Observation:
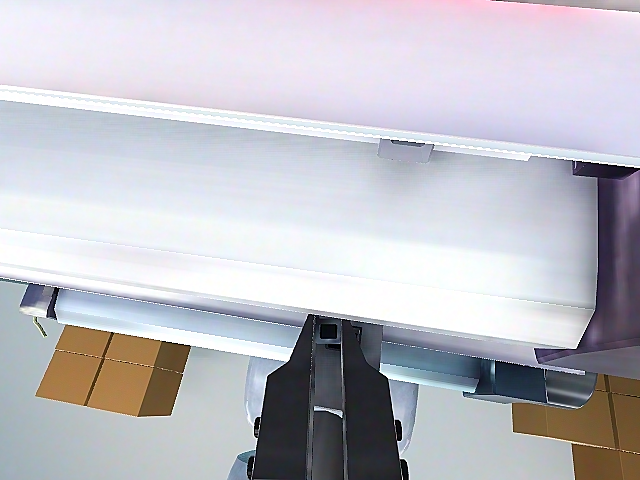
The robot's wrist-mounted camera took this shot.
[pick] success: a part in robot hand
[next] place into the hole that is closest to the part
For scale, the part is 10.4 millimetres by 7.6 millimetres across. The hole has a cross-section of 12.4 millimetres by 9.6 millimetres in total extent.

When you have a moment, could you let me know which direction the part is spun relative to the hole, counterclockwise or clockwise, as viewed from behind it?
Counterclockwise
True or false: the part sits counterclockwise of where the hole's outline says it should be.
True.
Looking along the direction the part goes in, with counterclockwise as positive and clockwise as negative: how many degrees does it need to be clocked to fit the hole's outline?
-9°
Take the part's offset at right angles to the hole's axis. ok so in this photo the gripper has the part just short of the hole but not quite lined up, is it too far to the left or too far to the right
too far to the left
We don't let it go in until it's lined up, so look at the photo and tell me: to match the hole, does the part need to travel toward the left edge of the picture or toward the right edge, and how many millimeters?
Toward the right edge, 6.3 mm
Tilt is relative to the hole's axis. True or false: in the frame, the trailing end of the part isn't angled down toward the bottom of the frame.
True
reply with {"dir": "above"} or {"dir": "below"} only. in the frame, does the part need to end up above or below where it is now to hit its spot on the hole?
{"dir": "above"}
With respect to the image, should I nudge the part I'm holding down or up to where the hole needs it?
up
